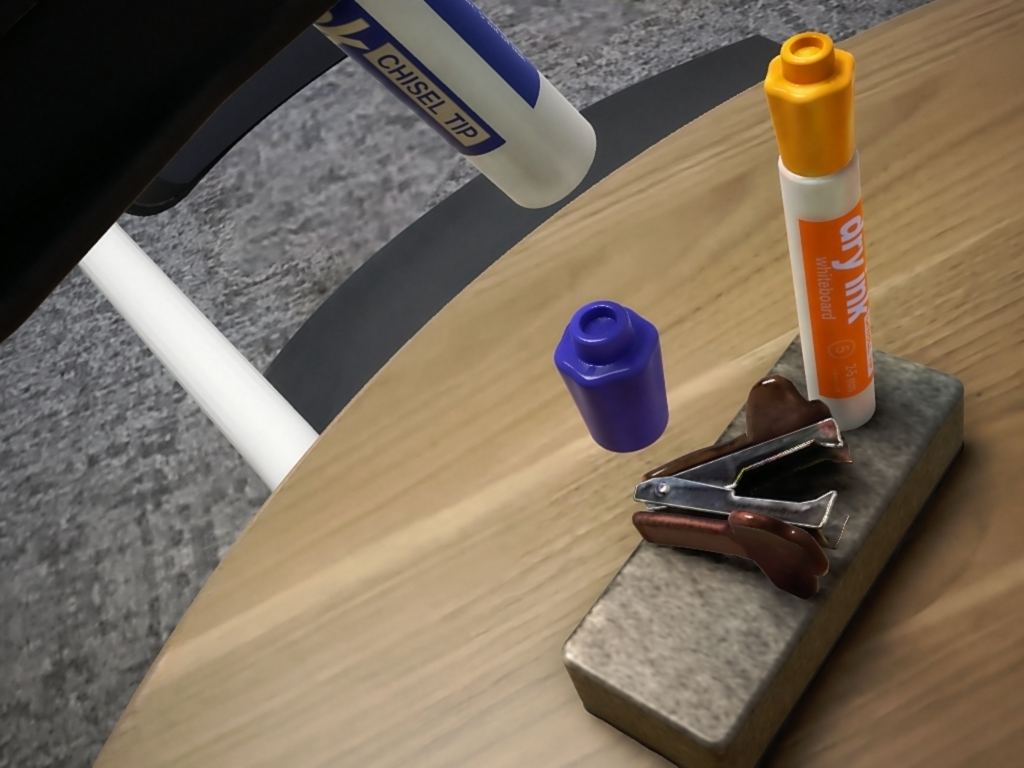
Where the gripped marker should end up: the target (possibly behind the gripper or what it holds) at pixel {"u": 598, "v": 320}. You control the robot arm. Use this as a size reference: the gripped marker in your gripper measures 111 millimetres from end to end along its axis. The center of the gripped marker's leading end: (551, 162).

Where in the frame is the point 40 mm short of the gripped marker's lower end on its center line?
(394, 12)

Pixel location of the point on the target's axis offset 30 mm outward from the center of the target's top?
(559, 193)

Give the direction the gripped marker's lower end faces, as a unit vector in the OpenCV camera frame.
[0.58, 0.40, 0.71]

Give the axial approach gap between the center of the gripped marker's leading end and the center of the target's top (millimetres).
30 mm

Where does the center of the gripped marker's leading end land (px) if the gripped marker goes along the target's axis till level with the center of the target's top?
(591, 291)

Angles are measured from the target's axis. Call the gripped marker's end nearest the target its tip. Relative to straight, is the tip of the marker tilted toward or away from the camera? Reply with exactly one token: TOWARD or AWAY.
AWAY

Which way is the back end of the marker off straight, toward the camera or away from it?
Toward the camera, by 7°.

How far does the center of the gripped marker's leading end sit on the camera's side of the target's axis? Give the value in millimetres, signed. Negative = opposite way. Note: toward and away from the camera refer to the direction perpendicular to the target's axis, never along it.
-8

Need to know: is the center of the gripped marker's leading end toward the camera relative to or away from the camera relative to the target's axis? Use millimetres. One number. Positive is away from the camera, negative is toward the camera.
+8

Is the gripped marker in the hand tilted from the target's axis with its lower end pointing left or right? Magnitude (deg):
right, 22°

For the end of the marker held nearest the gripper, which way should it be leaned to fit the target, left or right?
right
